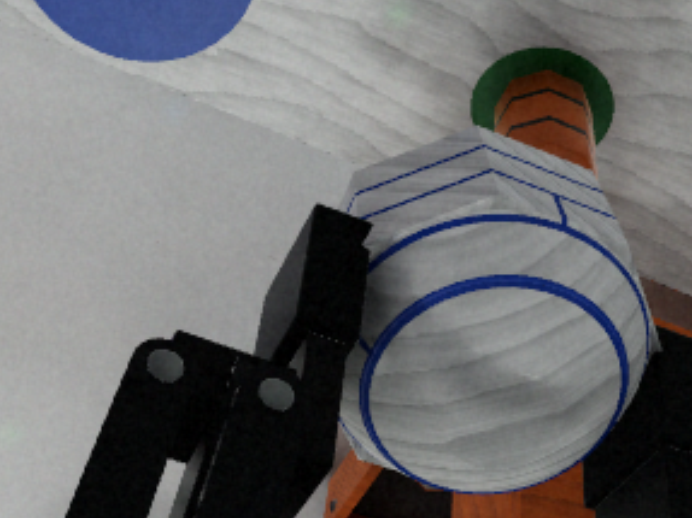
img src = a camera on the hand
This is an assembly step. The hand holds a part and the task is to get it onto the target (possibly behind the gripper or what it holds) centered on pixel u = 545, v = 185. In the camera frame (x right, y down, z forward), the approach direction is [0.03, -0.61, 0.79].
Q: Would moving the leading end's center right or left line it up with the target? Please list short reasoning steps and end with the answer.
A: Leading end at (468, 273), target at (545, 185)
Gap along the axis ≈ 29.9 mm
Pushed straight on, it lands at (476, 137)
Its miss has a component of 69.6 px left
Scale that way ≈ 6.69 px/mm
Offset = 69.6 / 6.69 = 10.4 mm
Answer: right
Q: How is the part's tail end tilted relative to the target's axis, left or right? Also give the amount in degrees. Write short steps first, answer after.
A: Leading end at (468, 273)
30 mm back along its center line: (501, 417)
If it were straight, that would be at (457, 458)
The difference has a component of 43.6 px right
At about 9.4 px/mm, that's 43.6 / 9.4 = 4.6 mm
Its tail end leans asin(4.6 / 30) = 9° that way, so its leading end points left
Answer: right, 9°
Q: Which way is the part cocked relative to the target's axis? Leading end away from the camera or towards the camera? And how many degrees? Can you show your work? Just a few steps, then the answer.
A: If it were straight, the part would be seen about 42° from end-on
It's seen about 31° from end-on
Its tail end leans 42 - 31 = 11° towards the camera, so its leading end points away from the camera
Answer: away, 11°
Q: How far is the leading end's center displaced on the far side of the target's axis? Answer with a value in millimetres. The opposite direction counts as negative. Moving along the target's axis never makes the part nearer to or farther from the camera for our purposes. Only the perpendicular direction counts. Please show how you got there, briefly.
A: Leading end at (468, 273), target at (545, 185)
Gap along the axis ≈ 29.9 mm
Pushed straight on, it lands at (476, 137)
Its miss has a component of 46.3 px towards the camera
Scale that way ≈ 5.38 px/mm
Offset = 46.3 / 5.38 = 8.6 mm
Answer: -8.6
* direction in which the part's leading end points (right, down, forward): [-0.12, -0.44, 0.89]
